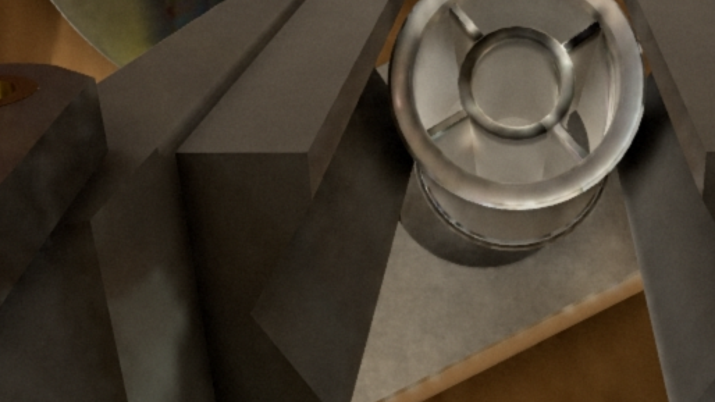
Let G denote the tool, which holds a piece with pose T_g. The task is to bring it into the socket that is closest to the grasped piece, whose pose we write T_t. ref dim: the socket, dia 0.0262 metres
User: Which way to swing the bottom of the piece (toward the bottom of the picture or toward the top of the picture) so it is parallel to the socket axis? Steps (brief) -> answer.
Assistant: Bottom at [513, 152]
30 mm back along its center line: [516, 89]
If it were straight, that would be at [518, 67]
The difference has a component of 22.1 px toward the bottom of the picture
At about 9.81 px/mm, that's 22.1 / 9.81 = 2.3 mm
Its rear end leans asin(2.3 / 30) = 4° that way, so its bottom points toward the top of the picture
Answer: down
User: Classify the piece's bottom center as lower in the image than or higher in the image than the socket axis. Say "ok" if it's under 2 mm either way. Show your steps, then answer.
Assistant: Bottom at [513, 152], socket at [483, 172]
Gap along the axis ≈ 9.2 mm
Pushed straight in, it lands at [511, 170]
Its miss has a component of 1.3 px toward the top of the picture
Scale that way ≈ 7.16 px/mm
Offset = 1.3 / 7.16 = 0.2 mm
Answer: ok
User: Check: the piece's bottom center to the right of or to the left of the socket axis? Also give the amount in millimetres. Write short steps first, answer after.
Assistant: Bottom at [513, 152], socket at [483, 172]
Gap along the axis ≈ 9.2 mm
Pushed straight in, it lands at [511, 170]
Its miss has a component of 28.7 px to the right
Scale that way ≈ 7.39 px/mm
Offset = 28.7 / 7.39 = 3.9 mm
Answer: right, 3.9 mm
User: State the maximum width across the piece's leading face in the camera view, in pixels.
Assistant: 199 px
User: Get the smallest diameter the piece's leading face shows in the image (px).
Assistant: 195 px
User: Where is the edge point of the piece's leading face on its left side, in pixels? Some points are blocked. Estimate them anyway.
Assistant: [413, 152]
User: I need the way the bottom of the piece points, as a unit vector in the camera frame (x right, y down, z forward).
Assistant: [0.00, 0.11, 0.99]
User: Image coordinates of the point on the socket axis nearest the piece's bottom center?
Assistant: [482, 153]
